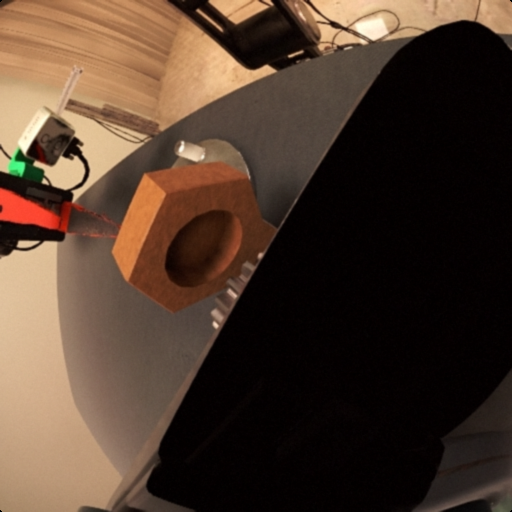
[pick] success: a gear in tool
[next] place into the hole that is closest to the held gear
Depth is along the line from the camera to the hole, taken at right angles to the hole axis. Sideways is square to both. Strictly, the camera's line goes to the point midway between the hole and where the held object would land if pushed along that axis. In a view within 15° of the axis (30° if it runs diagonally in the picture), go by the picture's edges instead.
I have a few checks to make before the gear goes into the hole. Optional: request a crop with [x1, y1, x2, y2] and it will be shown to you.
[120, 180, 300, 360]
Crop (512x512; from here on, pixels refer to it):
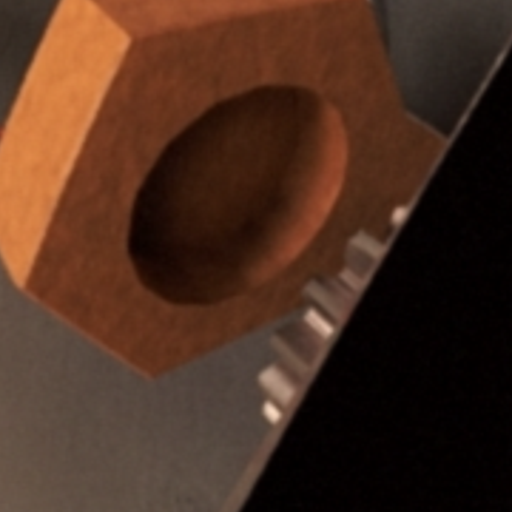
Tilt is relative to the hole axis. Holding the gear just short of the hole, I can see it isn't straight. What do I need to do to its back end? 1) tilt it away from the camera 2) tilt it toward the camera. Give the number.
2
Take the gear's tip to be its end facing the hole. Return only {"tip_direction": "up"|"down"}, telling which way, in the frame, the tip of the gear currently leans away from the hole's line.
{"tip_direction": "down"}
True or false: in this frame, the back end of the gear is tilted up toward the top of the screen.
True
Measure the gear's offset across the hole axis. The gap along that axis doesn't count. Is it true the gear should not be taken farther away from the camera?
Yes
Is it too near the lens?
No
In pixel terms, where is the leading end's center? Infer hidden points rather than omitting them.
(366, 316)
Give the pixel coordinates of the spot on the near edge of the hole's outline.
(176, 133)
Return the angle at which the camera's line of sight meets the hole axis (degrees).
50°
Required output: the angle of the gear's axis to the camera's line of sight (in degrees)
66°
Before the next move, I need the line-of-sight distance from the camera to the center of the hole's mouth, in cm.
11.7 cm
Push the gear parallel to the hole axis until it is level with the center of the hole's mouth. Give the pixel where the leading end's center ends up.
(264, 217)
